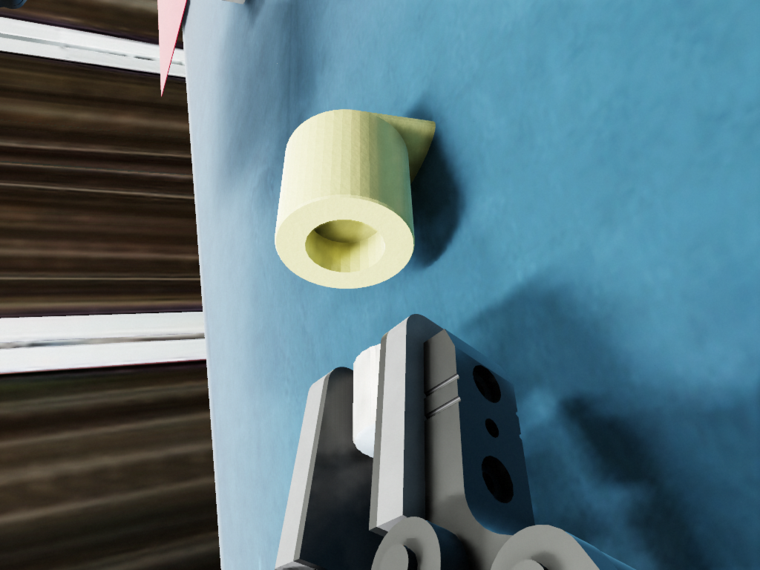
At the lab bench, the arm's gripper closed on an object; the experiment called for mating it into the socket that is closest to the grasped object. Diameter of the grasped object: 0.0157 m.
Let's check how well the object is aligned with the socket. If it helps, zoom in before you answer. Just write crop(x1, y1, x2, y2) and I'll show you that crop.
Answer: crop(270, 180, 570, 480)
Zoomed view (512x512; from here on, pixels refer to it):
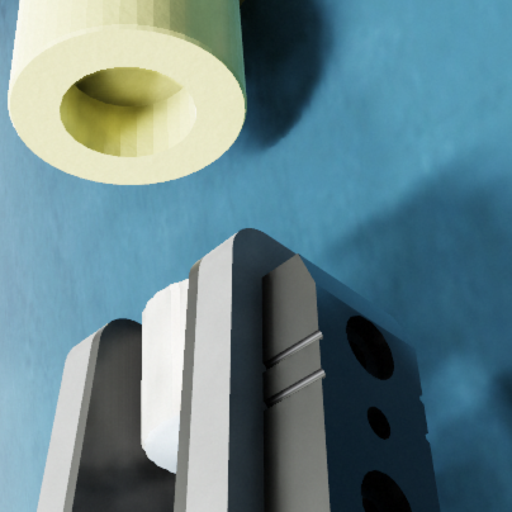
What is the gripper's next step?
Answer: Tilt the object's tail end 6° away from the camera, pivoting on its leading end. Move the object 10.2 mm left and 2.8 mm away from the camera. Then guide it straight in.
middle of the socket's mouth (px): x=128, y=114
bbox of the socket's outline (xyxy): [59, 67, 196, 157]
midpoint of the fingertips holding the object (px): x=218, y=374
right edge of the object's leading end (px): x=279, y=314
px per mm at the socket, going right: 7.2
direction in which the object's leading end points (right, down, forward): [-0.03, -0.73, 0.68]
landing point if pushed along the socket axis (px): x=202, y=100
